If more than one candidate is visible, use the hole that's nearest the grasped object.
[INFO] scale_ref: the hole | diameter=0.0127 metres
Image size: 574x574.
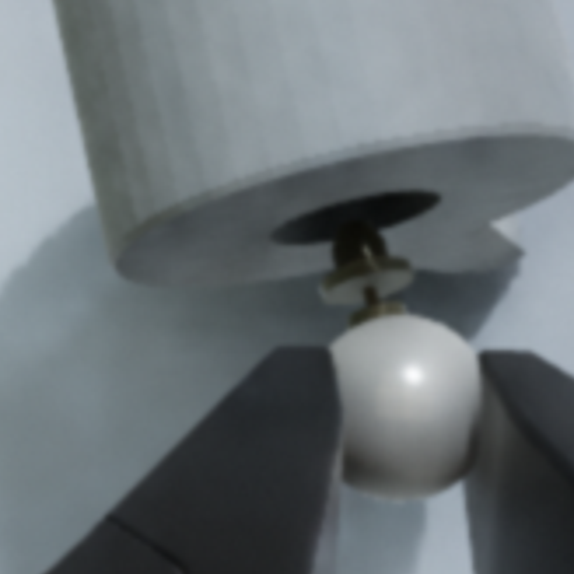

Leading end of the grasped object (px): (351, 223)
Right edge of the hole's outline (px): (441, 198)
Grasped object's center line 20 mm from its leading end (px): (422, 491)
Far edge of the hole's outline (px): (359, 235)
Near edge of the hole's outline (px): (350, 199)
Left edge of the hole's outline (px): (269, 239)
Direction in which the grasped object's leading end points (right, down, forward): [-0.24, -0.94, 0.25]
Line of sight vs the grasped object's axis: 72°
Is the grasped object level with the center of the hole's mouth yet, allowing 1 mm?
Yes
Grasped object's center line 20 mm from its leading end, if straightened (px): (417, 495)
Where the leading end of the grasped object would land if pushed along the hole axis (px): (350, 218)
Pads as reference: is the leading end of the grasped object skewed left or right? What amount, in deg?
Left, 14°
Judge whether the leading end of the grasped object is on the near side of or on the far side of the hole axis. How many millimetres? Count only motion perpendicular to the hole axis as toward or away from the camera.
Near side, 0.5 mm
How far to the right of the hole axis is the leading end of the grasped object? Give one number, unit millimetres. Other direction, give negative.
-0.3
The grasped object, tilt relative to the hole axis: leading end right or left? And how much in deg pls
Left, 1°
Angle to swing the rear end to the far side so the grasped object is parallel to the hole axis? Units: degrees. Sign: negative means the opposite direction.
7
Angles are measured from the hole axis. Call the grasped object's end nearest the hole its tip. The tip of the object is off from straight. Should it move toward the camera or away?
toward
